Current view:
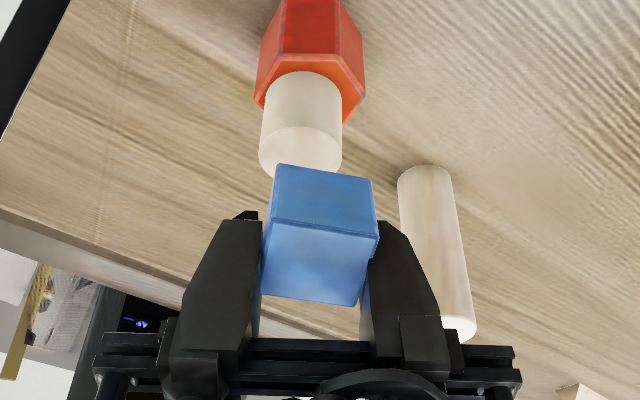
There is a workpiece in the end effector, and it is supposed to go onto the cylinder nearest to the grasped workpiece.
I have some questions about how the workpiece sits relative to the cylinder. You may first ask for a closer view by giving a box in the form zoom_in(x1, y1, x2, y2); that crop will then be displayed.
zoom_in(200, 90, 440, 330)
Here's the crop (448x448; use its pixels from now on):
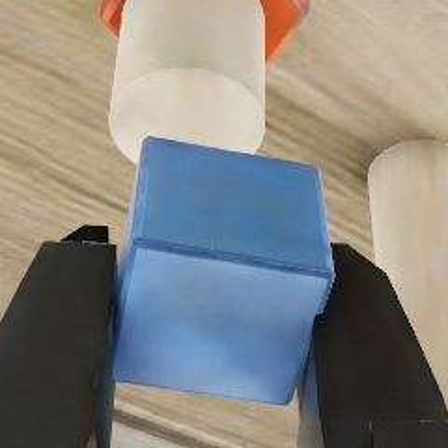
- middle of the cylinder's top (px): (187, 128)
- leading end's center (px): (216, 216)
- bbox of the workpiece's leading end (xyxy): [118, 132, 321, 291]
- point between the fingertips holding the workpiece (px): (210, 285)
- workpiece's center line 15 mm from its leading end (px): (215, 271)
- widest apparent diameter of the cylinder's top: 156 px
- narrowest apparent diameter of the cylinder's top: 110 px
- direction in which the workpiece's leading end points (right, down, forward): [0.00, -0.58, 0.81]
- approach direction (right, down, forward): [0.01, -0.77, 0.64]
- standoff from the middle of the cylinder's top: 21.2 mm
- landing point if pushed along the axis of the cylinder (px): (217, 126)
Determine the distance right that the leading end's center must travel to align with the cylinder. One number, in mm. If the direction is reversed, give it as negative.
-5.6
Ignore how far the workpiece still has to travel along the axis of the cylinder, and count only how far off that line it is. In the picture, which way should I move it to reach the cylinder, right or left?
left
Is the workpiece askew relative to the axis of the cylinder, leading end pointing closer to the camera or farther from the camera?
farther
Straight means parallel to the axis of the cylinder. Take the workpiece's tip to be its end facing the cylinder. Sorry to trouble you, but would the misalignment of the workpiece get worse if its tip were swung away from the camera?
Yes
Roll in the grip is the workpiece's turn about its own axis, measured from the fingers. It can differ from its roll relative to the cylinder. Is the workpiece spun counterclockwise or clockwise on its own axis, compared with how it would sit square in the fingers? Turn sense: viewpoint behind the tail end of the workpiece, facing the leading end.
clockwise
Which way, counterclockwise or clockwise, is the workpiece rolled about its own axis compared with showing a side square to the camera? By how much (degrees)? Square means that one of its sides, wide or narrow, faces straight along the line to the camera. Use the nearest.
11° clockwise
